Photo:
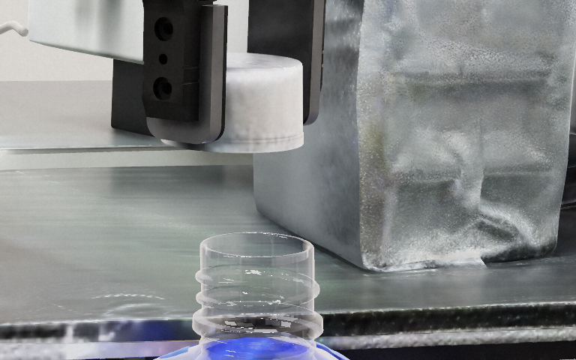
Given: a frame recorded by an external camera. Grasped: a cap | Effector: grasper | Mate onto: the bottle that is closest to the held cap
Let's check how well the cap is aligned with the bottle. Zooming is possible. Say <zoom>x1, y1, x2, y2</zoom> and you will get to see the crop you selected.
<zoom>40, 0, 350, 310</zoom>
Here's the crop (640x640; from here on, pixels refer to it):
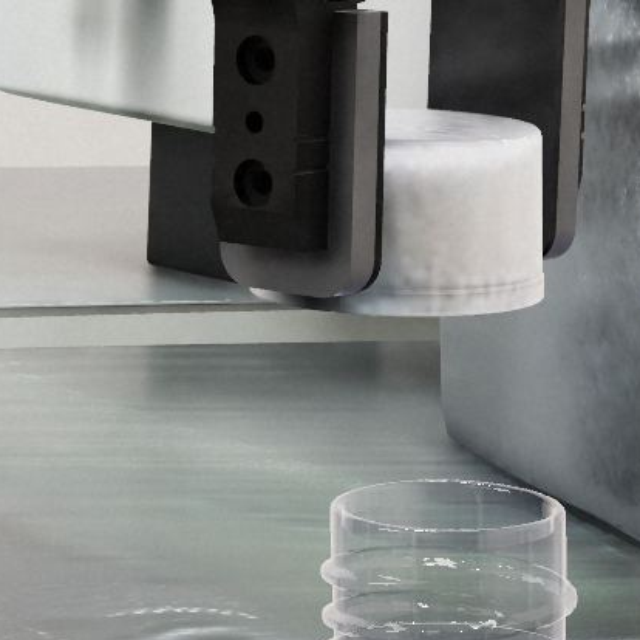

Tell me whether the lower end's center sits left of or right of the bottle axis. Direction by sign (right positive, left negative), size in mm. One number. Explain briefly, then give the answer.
Lower end at (396, 292), bottle at (449, 503)
Gap along the axis ≈ 32.2 mm
Pushed straight on, it lands at (388, 520)
Its miss has a component of 59.7 px left
Scale that way ≈ 7.08 px/mm
Offset = 59.7 / 7.08 = 8.4 mm
Answer: -8.4

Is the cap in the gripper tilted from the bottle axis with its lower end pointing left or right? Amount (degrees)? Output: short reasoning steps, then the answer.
Lower end at (396, 292)
20 mm back along its center line: (400, 148)
If it were straight, that would be at (401, 148)
The difference has a component of 1.4 px left
At about 7.3 px/mm, that's 1.4 / 7.3 = 0.2 mm
Its top leans asin(0.2 / 20) = 1° that way, so its lower end points right
Answer: Right, 1 degree

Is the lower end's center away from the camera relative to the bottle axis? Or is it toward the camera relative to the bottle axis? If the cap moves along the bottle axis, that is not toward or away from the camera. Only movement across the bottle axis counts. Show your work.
Lower end at (396, 292), bottle at (449, 503)
Gap along the axis ≈ 32.2 mm
Pushed straight on, it lands at (388, 520)
Its miss has a component of 19.2 px toward the camera
Scale that way ≈ 1.52 px/mm
Offset = 19.2 / 1.52 = 12.6 mm
Answer: Toward
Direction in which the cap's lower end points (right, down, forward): [-0.03, 0.98, 0.18]
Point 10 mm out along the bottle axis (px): (451, 434)
